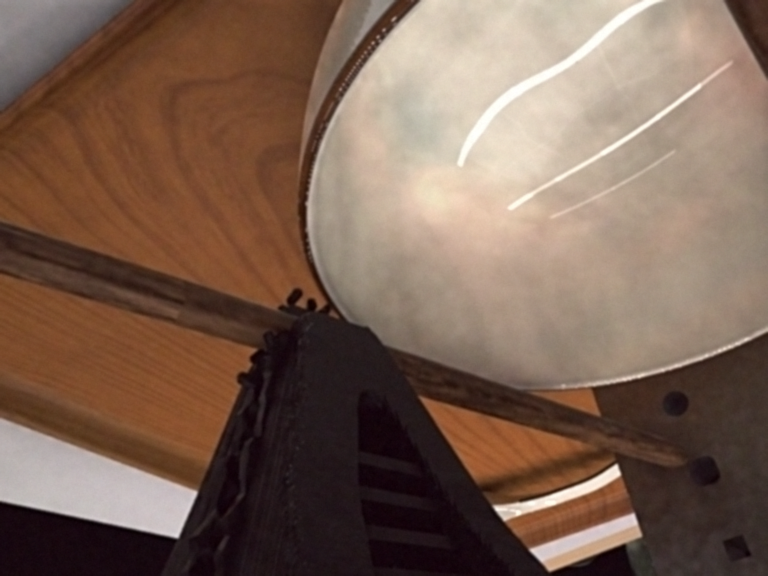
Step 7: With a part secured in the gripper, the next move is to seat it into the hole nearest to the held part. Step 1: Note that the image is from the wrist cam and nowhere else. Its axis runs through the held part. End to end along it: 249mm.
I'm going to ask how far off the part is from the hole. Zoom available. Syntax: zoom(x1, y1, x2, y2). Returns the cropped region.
zoom(600, 390, 740, 530)
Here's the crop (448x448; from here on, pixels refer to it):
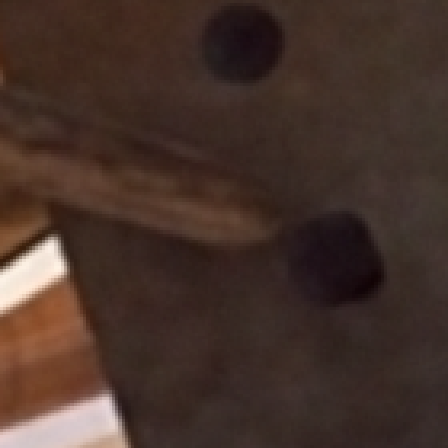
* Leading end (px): (246, 210)
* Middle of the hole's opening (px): (332, 259)
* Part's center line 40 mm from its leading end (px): (22, 141)
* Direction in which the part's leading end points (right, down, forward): [0.68, 0.28, 0.67]
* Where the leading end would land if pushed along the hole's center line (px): (281, 233)
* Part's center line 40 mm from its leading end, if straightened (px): (30, 71)
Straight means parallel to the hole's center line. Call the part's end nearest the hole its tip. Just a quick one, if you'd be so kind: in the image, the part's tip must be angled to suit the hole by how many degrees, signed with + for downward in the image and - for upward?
+7°
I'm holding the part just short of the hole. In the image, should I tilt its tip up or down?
Down
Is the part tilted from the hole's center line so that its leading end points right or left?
Right
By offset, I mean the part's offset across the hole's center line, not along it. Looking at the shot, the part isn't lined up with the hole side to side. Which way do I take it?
Right
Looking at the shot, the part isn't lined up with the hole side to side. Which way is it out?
Left
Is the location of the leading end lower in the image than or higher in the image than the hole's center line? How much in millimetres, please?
Higher, 3.2 mm
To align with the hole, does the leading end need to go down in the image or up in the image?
Down
